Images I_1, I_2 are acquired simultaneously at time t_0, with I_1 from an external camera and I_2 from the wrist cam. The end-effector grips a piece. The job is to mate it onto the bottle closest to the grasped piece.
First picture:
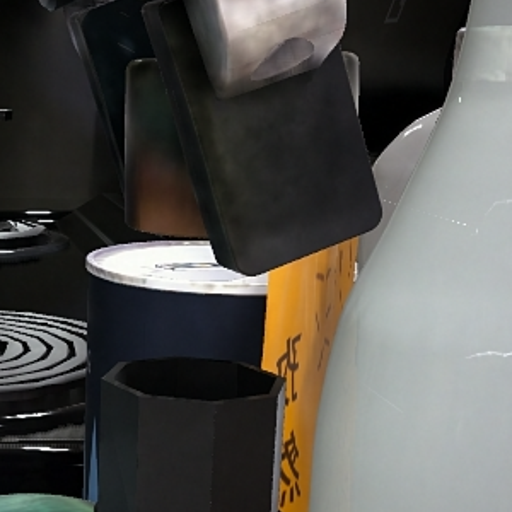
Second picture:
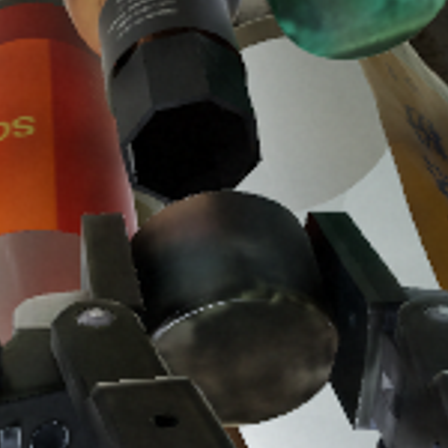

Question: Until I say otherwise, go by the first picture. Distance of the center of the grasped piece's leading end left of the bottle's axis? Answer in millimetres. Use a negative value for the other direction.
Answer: -5.5

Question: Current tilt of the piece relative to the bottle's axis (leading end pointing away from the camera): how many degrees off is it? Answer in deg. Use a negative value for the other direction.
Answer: +1

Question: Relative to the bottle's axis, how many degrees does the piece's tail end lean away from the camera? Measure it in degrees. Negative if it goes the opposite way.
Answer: -1

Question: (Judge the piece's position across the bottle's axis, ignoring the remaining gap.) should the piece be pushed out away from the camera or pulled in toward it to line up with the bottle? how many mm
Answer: pulled in toward the camera, 4.2 mm

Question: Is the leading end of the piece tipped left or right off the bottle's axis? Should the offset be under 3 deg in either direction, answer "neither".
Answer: neither
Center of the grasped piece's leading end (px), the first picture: (237, 223)
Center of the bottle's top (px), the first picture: (193, 378)
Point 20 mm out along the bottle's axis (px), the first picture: (198, 249)
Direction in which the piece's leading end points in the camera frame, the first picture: [0.02, 0.97, 0.23]
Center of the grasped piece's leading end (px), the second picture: (215, 261)
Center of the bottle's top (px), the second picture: (191, 152)
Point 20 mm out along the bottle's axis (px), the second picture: (206, 221)
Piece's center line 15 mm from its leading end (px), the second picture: (228, 322)
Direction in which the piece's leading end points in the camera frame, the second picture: [-0.02, -0.65, 0.76]
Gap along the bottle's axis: 23.4 mm
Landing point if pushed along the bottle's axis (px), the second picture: (197, 178)
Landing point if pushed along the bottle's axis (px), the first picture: (229, 373)

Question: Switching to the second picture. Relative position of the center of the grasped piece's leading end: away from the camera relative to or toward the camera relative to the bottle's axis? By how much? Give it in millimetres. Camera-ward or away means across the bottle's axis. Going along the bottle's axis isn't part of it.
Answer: 6.9 mm away

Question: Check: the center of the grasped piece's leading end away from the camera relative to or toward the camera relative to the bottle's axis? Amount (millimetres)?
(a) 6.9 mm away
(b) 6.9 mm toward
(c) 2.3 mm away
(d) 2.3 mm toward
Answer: a
